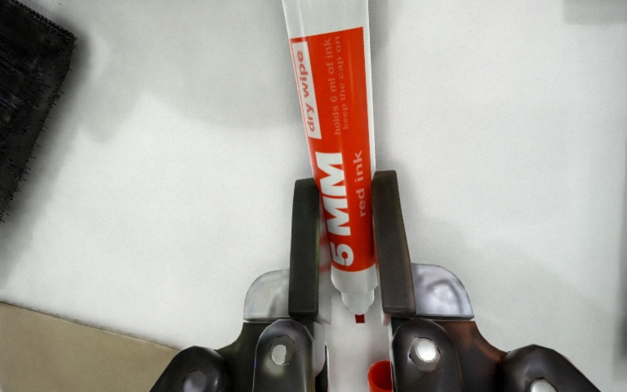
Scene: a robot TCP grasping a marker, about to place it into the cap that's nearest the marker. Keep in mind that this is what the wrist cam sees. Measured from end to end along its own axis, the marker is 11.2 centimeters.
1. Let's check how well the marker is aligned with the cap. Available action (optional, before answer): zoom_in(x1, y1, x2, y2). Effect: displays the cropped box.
zoom_in(290, 202, 480, 392)
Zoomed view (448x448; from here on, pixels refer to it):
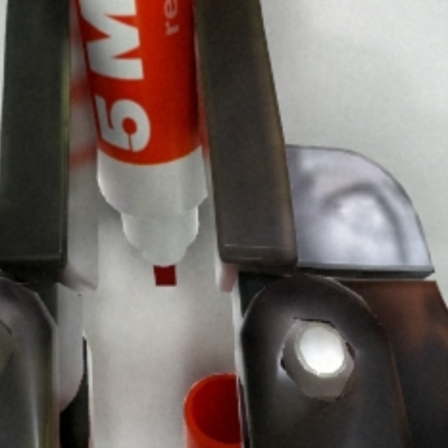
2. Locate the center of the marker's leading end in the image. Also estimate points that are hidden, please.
[166, 277]
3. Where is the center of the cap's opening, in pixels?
[228, 409]
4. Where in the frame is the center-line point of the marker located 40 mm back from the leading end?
[142, 71]
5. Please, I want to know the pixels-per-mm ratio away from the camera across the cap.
5.5
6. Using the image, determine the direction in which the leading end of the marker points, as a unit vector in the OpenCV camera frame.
[0.15, 0.86, 0.48]
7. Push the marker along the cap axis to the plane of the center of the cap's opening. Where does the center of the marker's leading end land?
[185, 400]
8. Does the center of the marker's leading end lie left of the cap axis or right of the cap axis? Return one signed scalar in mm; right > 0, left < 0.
-6.9
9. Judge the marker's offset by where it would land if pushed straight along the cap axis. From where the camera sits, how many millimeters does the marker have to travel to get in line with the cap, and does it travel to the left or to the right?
6.9 mm, to the right
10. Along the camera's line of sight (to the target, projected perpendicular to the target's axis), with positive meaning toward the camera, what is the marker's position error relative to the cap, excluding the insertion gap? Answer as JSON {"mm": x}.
{"mm": -2.2}
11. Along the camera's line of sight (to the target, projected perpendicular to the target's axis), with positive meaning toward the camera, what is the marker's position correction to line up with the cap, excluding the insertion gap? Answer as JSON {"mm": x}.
{"mm": 2.2}
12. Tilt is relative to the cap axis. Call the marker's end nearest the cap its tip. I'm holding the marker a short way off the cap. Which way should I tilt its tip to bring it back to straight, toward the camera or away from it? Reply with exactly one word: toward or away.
toward
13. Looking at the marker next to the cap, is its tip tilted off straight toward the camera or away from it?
Its tip is tilted off away from the camera.
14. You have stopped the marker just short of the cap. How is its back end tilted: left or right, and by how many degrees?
Right, 2°
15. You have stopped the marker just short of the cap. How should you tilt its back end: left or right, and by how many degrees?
Left, 2°
